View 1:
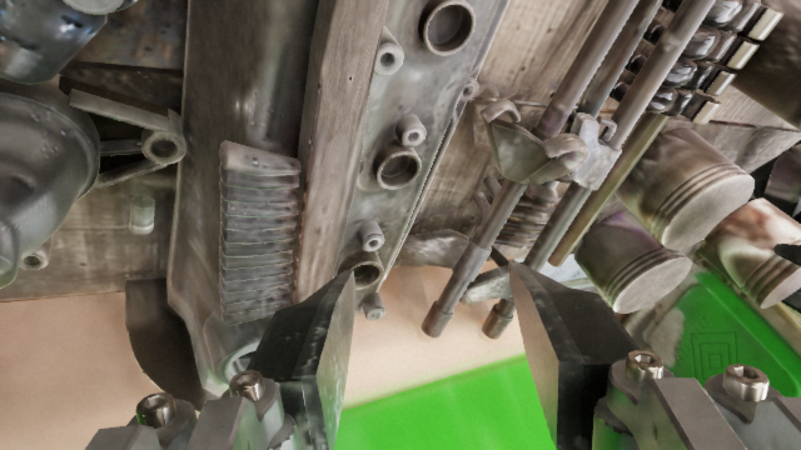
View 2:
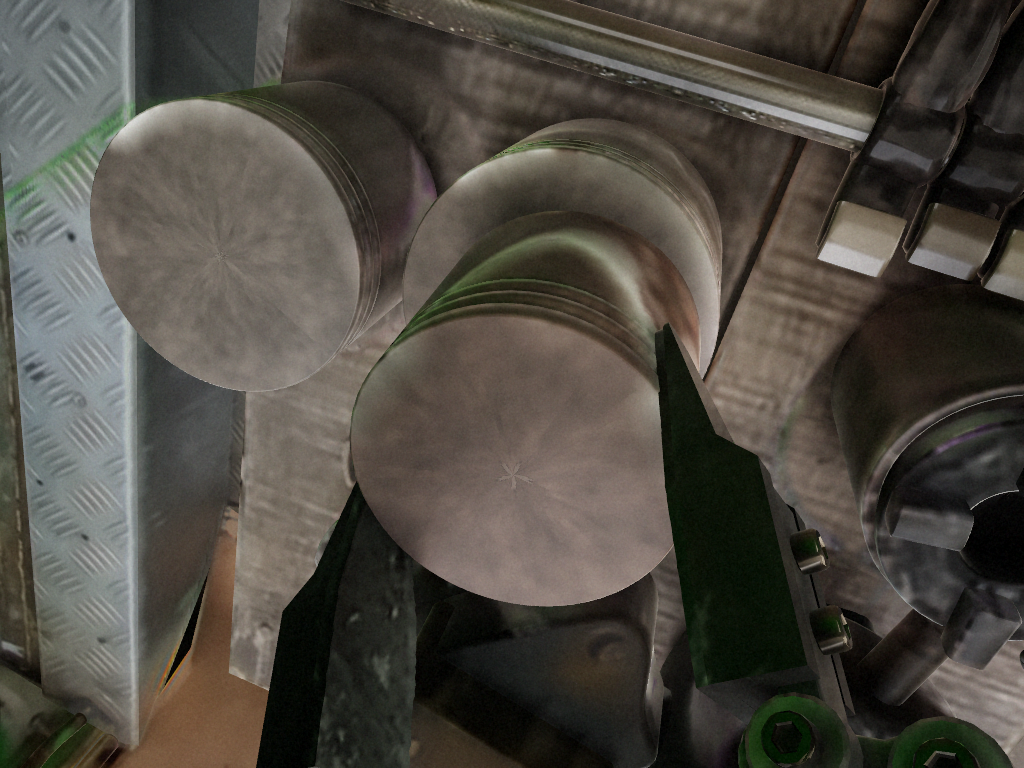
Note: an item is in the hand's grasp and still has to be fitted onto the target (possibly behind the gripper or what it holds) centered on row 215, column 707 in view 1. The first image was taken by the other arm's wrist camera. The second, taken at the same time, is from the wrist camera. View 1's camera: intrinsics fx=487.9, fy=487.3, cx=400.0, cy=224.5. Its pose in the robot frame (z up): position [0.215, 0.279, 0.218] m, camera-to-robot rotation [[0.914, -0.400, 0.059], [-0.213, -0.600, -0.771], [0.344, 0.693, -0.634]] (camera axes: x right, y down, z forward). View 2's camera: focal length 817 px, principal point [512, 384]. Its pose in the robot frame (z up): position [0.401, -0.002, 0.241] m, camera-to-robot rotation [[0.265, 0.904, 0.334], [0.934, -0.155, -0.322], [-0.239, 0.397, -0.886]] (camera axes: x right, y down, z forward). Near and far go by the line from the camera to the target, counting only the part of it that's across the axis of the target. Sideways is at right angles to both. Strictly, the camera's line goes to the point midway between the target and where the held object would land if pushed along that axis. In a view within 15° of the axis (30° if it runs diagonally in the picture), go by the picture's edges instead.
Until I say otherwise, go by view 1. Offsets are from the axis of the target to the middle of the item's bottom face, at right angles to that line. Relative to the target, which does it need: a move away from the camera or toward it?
away
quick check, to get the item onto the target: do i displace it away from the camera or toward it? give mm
away from the camera, 5.8 mm
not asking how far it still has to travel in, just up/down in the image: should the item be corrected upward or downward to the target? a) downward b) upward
a
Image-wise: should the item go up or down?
Down
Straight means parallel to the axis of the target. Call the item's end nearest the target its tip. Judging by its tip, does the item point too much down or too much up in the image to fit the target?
down
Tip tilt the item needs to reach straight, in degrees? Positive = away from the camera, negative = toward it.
+3°
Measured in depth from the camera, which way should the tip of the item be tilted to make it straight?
Away from the camera
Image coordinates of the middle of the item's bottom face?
[731, 228]
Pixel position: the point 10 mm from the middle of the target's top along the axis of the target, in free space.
[717, 224]
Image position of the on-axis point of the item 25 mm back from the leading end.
[761, 252]
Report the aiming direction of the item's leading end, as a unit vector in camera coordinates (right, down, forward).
[-0.42, -0.66, 0.62]
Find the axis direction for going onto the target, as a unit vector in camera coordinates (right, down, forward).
[-0.34, -0.69, 0.63]
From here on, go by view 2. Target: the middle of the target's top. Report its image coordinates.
[553, 313]
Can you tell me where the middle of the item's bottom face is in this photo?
[566, 338]
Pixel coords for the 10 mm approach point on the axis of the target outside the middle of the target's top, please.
[544, 327]
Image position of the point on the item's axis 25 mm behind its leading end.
[544, 394]
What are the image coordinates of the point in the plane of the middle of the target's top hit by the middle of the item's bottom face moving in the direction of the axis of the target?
[582, 308]
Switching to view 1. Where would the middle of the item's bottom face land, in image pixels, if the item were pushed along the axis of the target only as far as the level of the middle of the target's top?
[710, 209]
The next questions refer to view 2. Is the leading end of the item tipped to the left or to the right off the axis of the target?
left
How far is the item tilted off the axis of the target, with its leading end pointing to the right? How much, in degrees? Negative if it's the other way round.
-3
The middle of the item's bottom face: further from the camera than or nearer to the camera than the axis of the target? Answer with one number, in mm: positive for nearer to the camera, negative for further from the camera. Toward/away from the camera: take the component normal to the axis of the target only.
+4.8
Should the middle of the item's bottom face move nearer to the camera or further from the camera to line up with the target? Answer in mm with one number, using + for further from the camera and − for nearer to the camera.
+4.8
